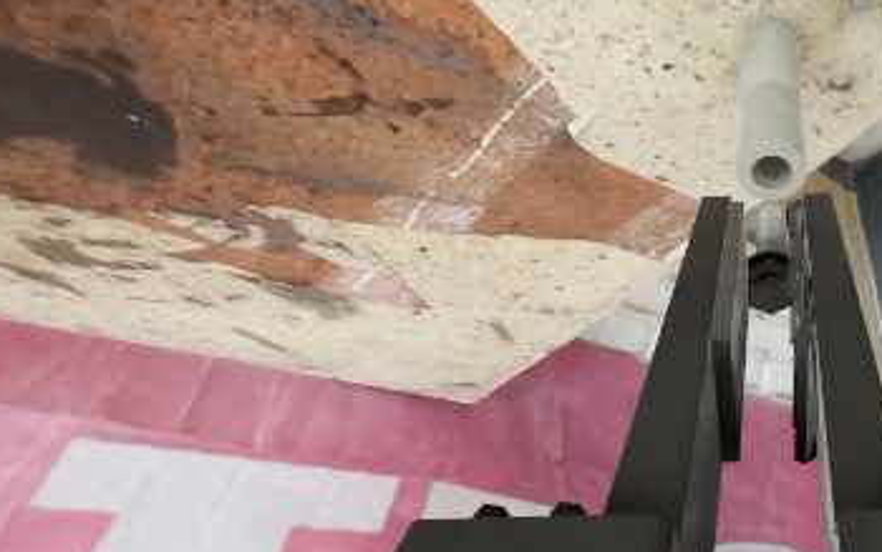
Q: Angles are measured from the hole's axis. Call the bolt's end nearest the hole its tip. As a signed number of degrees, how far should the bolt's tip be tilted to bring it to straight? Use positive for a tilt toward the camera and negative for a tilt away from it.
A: +10°
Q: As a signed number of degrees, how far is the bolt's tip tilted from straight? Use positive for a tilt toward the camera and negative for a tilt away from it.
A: -10°
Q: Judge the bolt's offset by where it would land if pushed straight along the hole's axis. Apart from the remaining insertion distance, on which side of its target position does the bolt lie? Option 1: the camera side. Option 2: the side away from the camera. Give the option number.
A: 1
